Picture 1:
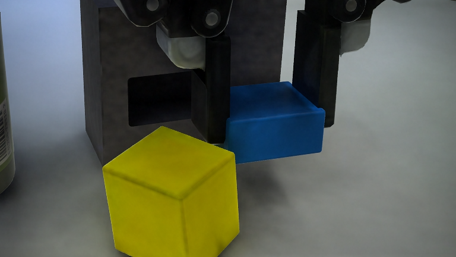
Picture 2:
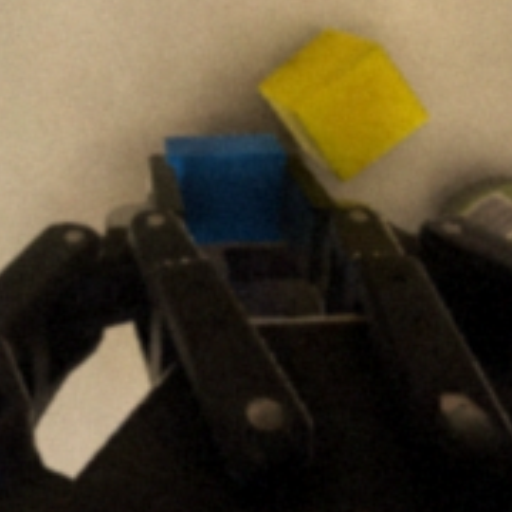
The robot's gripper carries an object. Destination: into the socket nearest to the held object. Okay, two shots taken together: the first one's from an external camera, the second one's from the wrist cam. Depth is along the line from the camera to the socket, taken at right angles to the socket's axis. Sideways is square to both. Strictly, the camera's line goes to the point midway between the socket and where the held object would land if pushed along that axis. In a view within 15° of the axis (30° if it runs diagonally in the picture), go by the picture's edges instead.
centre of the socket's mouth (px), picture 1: [179, 96]
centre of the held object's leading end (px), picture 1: [244, 105]
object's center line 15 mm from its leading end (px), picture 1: [260, 121]
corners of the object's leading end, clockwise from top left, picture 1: [199, 88], [289, 79], [286, 120], [198, 130]
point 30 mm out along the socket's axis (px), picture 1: [207, 134]
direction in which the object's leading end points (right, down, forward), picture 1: [-0.37, -0.40, 0.84]
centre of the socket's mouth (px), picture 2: [286, 261]
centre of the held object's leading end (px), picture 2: [221, 230]
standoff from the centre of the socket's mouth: 12 mm
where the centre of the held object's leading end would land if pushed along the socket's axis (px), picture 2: [221, 263]
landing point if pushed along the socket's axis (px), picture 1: [232, 91]

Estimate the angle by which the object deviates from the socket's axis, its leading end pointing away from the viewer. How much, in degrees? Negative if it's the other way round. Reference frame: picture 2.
4

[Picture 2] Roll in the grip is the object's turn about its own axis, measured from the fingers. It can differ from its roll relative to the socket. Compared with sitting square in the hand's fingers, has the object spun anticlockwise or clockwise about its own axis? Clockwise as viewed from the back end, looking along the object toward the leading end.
clockwise

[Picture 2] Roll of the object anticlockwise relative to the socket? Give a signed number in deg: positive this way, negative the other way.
-1

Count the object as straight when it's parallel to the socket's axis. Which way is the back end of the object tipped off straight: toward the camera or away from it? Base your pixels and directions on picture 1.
The back end is tipped toward the camera.

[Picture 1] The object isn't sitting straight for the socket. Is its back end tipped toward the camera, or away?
Toward

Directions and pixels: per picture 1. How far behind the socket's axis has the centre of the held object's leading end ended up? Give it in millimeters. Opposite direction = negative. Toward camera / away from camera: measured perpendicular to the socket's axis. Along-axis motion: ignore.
13

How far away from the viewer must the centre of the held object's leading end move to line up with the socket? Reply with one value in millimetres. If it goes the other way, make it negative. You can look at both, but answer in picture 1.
-13
